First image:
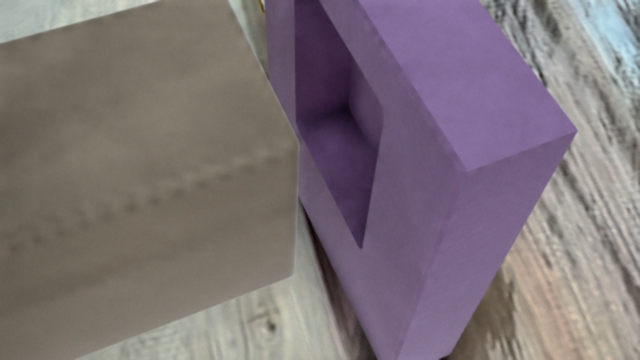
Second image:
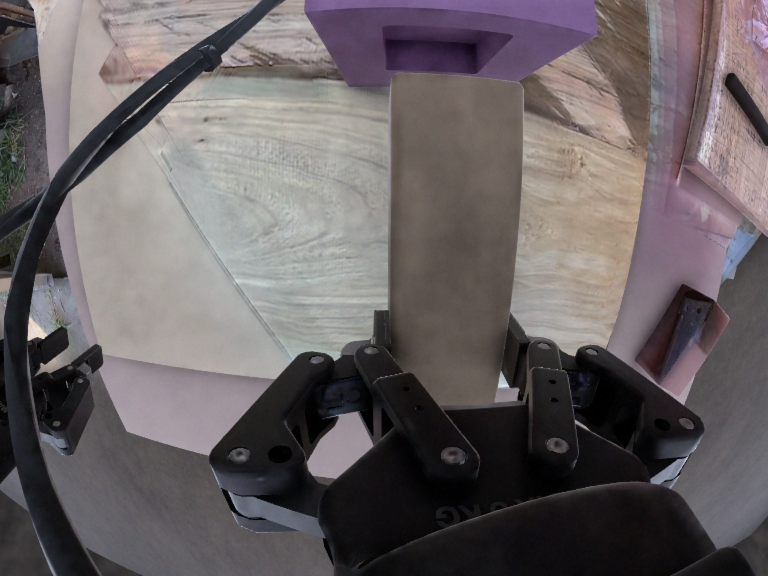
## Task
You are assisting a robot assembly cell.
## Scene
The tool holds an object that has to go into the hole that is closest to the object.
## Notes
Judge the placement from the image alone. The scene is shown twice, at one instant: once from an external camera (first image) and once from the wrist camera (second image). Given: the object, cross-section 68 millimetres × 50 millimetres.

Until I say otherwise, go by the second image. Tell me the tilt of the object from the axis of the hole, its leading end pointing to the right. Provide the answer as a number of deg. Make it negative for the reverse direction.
0

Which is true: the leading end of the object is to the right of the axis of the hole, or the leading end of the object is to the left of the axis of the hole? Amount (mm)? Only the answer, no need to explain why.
Right, 2.6 mm

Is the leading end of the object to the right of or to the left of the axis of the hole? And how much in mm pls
Right, 2.6 mm

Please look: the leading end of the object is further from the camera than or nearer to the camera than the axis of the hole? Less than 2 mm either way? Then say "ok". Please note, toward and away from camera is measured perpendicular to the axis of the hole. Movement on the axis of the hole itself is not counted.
Nearer

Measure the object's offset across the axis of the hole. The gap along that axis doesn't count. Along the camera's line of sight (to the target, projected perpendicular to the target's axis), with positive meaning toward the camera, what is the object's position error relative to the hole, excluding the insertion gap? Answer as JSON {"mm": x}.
{"mm": 2.8}

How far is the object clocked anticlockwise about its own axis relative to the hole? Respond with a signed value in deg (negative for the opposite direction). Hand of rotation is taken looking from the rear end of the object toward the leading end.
-1

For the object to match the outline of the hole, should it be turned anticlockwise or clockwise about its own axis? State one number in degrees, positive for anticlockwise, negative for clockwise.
1

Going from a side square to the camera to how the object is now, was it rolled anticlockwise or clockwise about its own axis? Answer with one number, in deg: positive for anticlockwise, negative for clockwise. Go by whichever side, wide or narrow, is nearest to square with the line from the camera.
-10

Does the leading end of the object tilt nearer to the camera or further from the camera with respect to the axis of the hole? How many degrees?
Further, 1°

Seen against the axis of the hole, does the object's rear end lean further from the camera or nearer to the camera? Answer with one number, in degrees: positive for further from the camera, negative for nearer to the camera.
-1
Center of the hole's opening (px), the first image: (330, 119)
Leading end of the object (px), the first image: (263, 142)
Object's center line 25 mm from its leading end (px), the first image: (170, 173)
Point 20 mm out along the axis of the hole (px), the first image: (261, 142)
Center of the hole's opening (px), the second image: (439, 53)
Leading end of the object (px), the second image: (445, 92)
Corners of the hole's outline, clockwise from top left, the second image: (381, 25), (515, 35), (476, 74), (385, 70)
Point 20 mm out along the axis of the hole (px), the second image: (439, 93)
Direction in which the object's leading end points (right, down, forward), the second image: [0.00, -0.95, -0.32]
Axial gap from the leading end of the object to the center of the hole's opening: 20.0 mm
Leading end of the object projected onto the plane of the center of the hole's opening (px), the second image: (444, 51)
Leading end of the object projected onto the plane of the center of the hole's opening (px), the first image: (334, 118)

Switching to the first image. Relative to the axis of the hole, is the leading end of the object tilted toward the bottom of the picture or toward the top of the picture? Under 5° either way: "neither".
neither
